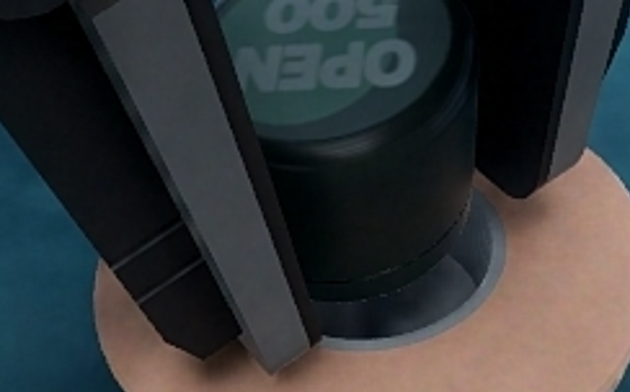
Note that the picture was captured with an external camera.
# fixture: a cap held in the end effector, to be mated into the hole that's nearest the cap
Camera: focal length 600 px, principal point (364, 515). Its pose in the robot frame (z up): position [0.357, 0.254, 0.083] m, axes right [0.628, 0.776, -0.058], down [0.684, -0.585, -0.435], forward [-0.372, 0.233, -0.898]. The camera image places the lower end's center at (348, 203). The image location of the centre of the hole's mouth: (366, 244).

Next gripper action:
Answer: Tilt the cap's tail end 3.5° right and 7.7° farther from the camera, pivoting on its lower end. Shift the cap 1.9 mm right and 3.3 mm closer to the camera. Then guide it straight in.

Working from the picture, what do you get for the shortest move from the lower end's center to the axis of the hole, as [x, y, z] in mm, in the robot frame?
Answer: [3.7, -0.4, 0.0]

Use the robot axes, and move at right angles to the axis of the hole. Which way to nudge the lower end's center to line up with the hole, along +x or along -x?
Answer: +x

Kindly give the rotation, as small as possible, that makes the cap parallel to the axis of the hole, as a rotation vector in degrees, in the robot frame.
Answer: [-7, -4, 0]

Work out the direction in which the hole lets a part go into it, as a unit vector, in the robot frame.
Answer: [0.00, 0.00, -1.00]
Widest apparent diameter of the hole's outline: 249 px
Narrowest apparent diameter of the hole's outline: 174 px
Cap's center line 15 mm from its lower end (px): (328, 83)
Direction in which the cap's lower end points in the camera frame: [0.11, 0.31, 0.95]
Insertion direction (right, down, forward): [0.06, 0.44, 0.90]
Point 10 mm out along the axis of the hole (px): (362, 168)
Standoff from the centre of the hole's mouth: 3.5 mm
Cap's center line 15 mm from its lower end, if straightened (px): (336, 69)
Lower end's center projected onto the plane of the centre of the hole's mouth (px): (351, 227)
